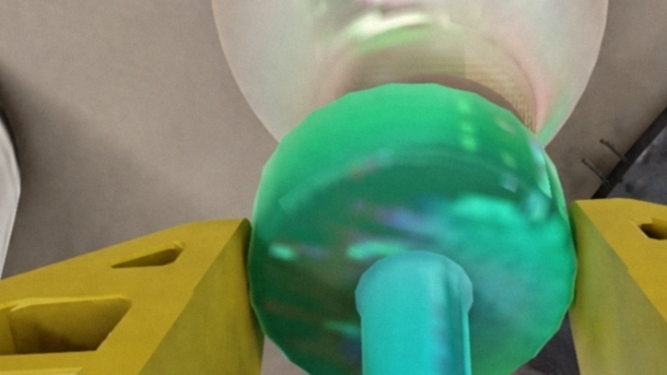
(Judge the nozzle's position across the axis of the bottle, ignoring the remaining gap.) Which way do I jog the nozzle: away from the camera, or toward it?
away
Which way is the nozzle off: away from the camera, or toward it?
toward
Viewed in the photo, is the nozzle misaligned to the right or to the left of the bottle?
Left
